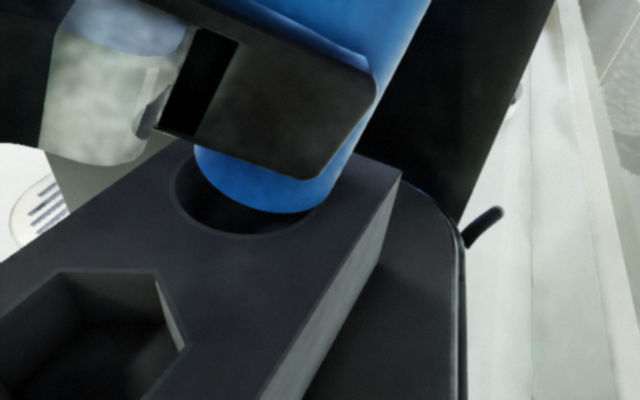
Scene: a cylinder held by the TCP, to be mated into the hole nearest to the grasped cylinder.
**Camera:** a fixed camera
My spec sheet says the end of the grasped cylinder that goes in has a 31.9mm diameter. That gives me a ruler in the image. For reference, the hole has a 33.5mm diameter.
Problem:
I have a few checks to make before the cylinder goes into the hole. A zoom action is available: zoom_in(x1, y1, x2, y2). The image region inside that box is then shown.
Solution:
zoom_in(30, 0, 400, 370)
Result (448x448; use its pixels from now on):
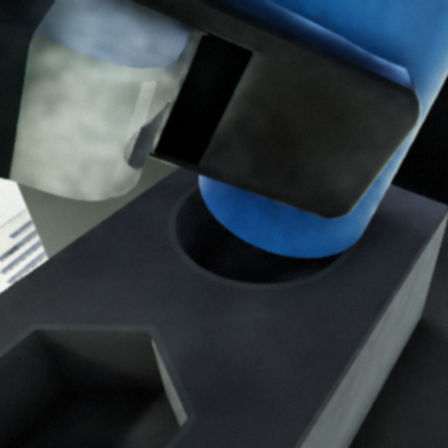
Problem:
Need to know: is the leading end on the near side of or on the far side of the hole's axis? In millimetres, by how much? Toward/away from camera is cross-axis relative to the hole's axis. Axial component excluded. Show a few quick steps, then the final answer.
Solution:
Leading end at (285, 195), hole at (265, 220)
Gap along the axis ≈ 6.4 mm
Pushed straight in, it lands at (285, 222)
Its miss has a component of 2.4 px to the near side
Scale that way ≈ 3.4 px/mm
Offset = 2.4 / 3.4 = 0.7 mm
=> near side, 0.7 mm
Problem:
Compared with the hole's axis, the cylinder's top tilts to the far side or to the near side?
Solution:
near side
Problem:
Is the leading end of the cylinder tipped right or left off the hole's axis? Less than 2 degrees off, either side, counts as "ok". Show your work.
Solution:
Leading end at (285, 195)
30 mm back along its center line: (337, 45)
If it were straight, that would be at (286, 32)
The difference has a component of 50.6 px right
At about 6.86 px/mm, that's 50.6 / 6.86 = 7.4 mm
Its top leans asin(7.4 / 30) = 14° that way, so its leading end points left
=> left
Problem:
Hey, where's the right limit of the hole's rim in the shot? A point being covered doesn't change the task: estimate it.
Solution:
(352, 219)
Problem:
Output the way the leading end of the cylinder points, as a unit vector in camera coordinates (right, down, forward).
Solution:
[-0.33, 0.68, 0.65]
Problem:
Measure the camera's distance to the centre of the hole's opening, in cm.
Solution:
10.3 cm
